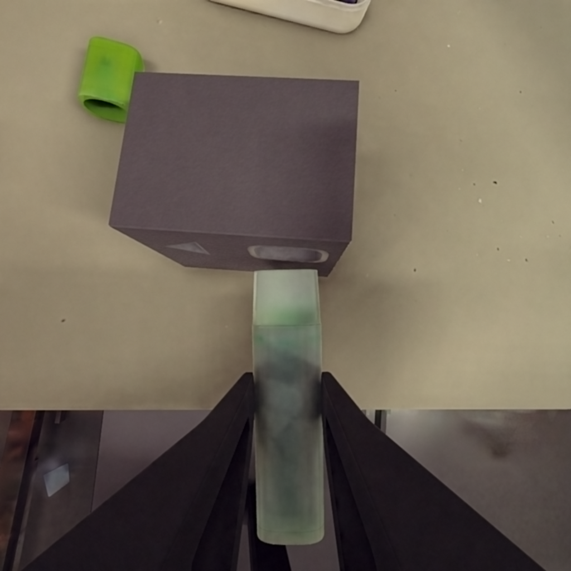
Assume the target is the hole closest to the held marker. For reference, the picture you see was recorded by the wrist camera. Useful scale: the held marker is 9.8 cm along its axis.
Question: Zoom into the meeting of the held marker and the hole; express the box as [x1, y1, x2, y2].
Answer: [150, 210, 490, 550]
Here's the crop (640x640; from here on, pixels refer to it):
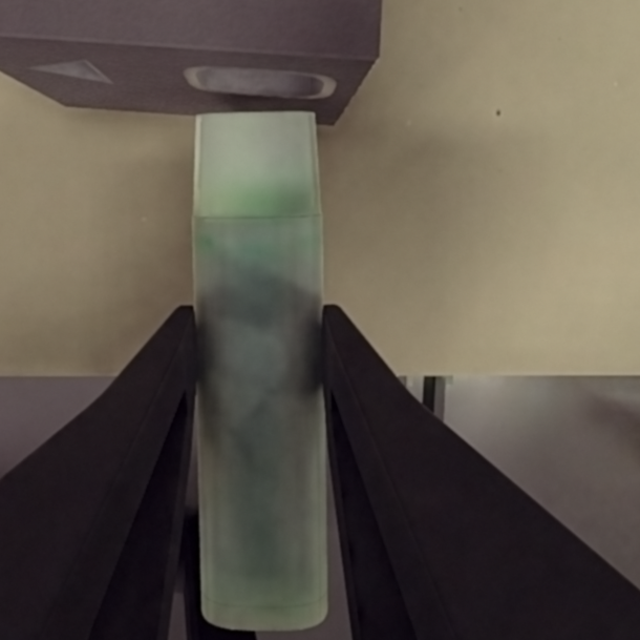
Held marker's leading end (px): (255, 115)
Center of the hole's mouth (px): (259, 83)
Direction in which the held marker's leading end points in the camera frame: [-0.02, -1.00, 0.03]
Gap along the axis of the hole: 0.0073 m
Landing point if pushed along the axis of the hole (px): (258, 81)
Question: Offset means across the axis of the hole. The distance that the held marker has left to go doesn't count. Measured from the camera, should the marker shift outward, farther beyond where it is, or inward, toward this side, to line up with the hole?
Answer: Outward
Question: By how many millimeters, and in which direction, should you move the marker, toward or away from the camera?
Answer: 2.2 mm away from the camera
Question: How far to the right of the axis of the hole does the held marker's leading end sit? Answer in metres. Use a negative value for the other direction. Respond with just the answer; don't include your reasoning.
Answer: -0.0004
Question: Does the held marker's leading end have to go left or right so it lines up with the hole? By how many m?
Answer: 0.0004 m right
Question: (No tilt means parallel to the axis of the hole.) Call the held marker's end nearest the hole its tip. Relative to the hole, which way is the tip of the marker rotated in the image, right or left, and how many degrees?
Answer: Left, 5.6 degrees
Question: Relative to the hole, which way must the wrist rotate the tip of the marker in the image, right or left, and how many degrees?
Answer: Right, 5.6 degrees
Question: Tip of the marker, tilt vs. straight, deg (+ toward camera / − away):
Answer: 6.2°
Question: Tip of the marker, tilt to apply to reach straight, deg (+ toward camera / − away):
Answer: -6.2°
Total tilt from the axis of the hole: 8.3 degrees
